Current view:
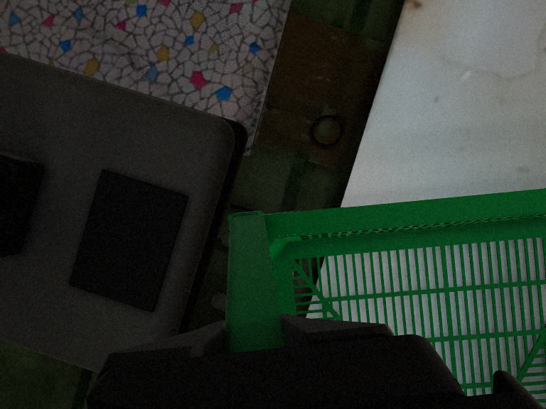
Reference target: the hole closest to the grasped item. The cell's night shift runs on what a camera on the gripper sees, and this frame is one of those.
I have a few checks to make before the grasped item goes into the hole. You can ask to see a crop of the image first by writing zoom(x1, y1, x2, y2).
zoom(190, 180, 290, 280)
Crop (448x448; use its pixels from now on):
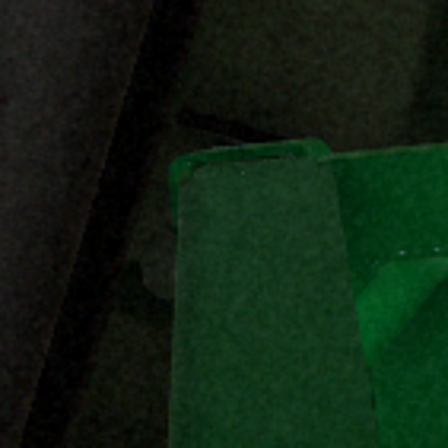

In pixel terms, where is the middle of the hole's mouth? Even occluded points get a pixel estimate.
[245, 221]

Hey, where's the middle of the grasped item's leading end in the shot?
[259, 218]

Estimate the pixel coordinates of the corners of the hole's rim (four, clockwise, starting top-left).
[177, 165], [301, 153], [313, 277], [190, 289]

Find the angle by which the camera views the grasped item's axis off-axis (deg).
17°

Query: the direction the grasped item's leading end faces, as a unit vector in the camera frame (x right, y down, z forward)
[-0.06, -0.25, 0.97]

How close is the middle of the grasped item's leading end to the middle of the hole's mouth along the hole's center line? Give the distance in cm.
Unclear from nearly end-on: probably 0.00 to 2.00 cm. A side view would settle it.

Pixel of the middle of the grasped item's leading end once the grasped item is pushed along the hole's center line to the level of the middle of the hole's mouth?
[264, 216]

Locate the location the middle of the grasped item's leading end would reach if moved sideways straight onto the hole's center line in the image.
[240, 224]

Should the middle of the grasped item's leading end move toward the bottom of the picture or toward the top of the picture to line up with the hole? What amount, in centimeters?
down, 0.07 cm

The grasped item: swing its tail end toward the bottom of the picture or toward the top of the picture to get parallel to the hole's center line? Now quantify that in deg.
up, 13°

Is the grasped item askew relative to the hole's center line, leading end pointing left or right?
left

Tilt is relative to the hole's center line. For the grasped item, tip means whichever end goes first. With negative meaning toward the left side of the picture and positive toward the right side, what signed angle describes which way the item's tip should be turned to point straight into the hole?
+8°
